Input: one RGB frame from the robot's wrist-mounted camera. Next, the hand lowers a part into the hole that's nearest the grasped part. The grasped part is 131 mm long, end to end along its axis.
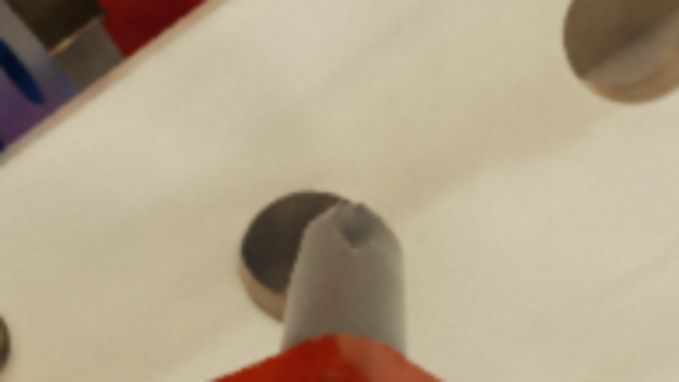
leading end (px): (351, 219)
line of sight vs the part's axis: 21°
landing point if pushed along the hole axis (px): (343, 195)
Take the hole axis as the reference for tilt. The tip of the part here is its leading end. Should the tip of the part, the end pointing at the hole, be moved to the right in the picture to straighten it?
No
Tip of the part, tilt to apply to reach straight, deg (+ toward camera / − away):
-4°
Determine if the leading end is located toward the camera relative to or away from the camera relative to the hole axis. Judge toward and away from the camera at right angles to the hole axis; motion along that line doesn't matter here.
toward
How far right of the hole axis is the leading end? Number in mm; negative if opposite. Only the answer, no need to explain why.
5.0
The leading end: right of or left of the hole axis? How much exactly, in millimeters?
5.0 mm right
